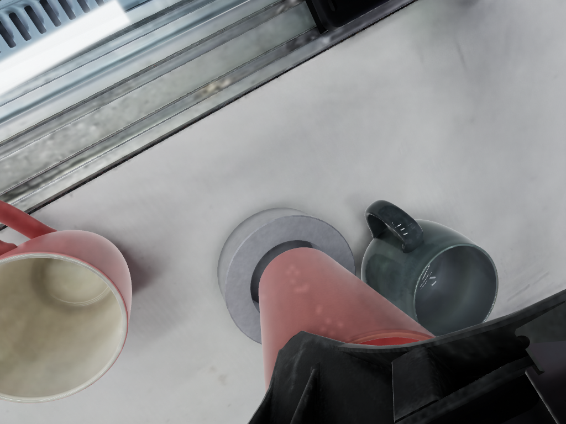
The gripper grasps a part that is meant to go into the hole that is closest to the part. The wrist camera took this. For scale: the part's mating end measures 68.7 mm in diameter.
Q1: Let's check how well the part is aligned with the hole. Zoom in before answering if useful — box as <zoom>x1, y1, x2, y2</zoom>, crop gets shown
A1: <zoom>170, 190, 370, 390</zoom>
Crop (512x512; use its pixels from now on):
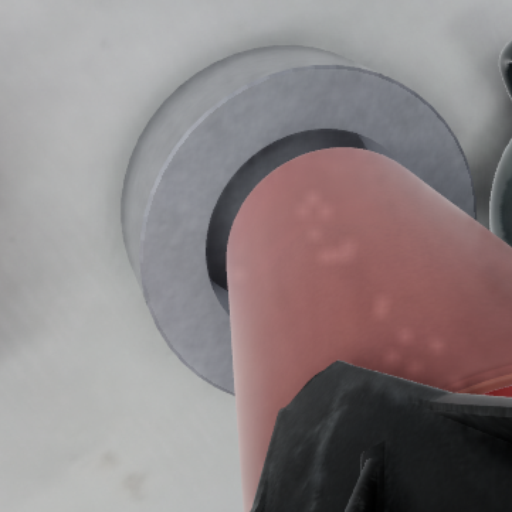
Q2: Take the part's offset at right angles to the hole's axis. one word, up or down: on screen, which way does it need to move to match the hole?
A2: down
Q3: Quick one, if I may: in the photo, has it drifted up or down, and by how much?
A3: Up, 7.9 mm
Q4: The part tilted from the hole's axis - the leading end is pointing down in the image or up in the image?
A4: Up
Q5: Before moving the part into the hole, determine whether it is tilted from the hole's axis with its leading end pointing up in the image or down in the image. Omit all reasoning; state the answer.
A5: Up
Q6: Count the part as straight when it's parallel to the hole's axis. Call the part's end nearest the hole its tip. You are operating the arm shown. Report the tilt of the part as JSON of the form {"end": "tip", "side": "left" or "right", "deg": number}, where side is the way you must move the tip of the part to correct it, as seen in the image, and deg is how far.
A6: {"end": "tip", "side": "left", "deg": 5.8}
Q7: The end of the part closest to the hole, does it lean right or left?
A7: It leans right.
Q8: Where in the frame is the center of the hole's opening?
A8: [317, 240]
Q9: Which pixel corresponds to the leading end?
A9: [331, 245]
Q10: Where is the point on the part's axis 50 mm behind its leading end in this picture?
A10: [382, 339]
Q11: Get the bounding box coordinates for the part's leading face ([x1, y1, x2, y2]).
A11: [226, 146, 433, 340]
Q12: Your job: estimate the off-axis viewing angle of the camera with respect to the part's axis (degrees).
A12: 29.6°
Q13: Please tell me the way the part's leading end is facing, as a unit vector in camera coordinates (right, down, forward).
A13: [-0.20, -0.26, 0.94]
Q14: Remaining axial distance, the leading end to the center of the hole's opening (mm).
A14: 25.5 mm
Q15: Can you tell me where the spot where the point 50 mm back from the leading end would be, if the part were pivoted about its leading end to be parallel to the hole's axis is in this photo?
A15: [403, 317]
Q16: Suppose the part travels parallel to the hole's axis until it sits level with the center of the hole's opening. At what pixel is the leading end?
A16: [303, 217]
